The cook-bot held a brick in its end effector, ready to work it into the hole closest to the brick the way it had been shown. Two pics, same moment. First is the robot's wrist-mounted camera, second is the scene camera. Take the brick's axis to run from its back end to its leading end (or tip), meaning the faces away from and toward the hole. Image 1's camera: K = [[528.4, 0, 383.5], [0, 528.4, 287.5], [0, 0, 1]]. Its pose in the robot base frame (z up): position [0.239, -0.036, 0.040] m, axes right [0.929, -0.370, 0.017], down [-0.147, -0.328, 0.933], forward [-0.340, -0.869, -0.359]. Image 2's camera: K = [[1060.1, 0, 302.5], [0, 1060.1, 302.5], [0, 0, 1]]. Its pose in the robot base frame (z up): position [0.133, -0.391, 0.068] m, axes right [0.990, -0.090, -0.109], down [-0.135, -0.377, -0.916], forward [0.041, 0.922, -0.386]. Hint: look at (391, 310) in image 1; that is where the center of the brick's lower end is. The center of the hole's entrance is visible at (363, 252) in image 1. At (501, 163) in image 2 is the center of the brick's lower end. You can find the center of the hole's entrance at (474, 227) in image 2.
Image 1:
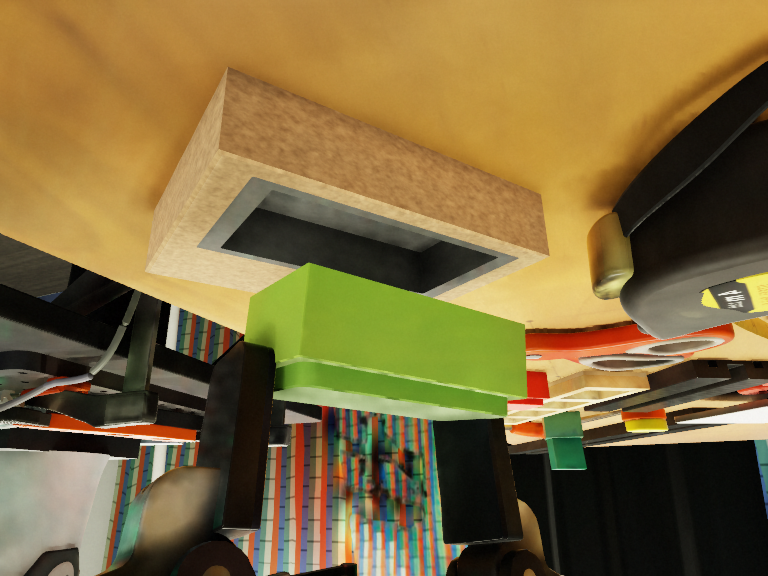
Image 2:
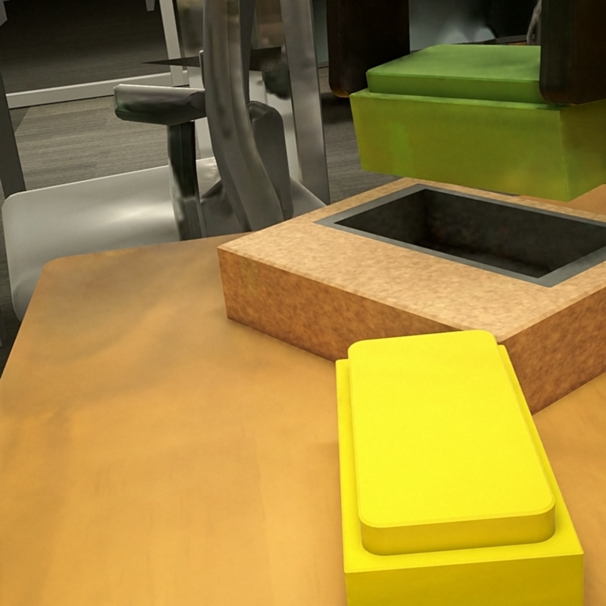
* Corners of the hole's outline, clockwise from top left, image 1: (270, 189), (498, 257), (423, 294), (220, 248)
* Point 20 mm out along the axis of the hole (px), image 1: (363, 325)
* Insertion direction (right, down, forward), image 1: [-0.02, -0.93, 0.36]
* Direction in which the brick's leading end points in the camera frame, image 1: [0.06, -0.94, 0.33]
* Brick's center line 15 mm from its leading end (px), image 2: (493, 100)
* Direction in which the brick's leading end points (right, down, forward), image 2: [0.19, 0.90, 0.39]
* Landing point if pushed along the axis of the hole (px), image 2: (503, 228)
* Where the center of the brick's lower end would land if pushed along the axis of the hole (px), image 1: (390, 253)
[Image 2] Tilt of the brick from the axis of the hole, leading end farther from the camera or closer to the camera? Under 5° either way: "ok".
ok
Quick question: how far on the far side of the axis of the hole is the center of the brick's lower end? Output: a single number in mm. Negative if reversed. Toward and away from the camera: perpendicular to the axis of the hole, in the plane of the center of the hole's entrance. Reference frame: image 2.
-1.6
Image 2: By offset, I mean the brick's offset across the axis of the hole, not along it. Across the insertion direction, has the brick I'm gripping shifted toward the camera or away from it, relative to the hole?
It has shifted toward the camera.
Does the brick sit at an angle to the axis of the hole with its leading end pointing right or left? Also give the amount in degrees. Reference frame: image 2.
5° right
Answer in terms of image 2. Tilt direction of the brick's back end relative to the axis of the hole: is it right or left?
Left
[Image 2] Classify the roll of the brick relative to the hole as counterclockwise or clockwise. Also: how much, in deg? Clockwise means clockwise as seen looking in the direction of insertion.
1° clockwise
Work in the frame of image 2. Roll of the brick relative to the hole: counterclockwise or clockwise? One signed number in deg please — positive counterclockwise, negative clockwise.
-1
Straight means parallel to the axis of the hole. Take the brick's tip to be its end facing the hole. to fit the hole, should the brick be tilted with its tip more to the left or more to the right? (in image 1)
left
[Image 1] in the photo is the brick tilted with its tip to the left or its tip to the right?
right
